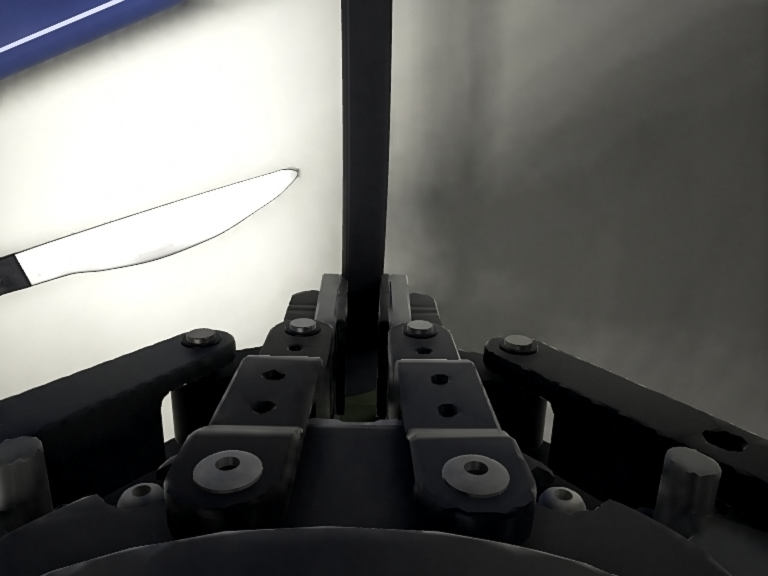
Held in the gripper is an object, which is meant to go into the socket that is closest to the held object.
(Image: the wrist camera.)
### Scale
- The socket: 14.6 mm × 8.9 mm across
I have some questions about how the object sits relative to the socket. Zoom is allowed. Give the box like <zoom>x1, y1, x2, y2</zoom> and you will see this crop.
<zoom>300, 260, 490, 450</zoom>
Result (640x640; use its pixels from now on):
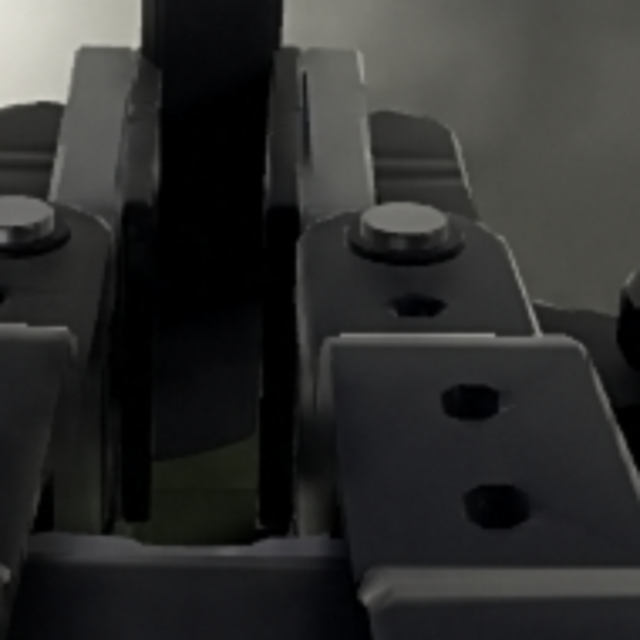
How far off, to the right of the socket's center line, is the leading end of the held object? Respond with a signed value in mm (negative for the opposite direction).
-2.1
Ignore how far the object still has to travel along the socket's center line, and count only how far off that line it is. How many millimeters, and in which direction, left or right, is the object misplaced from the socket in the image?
2.1 mm, left
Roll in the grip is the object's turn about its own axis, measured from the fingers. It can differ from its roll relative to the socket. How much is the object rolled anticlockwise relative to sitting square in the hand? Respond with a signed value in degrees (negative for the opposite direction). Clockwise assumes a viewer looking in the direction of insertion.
26
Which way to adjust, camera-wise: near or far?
Near.
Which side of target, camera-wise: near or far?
Far.
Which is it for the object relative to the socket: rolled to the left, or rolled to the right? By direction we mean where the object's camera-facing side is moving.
right
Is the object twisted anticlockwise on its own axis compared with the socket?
yes
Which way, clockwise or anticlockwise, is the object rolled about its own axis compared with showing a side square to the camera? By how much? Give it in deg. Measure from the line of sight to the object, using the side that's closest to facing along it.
25° anticlockwise
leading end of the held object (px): (195, 451)
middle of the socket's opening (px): (220, 517)
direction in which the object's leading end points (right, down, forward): [-0.03, 0.93, 0.36]
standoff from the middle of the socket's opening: 1.6 mm
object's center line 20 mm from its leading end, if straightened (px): (198, 227)
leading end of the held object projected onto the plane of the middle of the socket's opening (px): (194, 469)
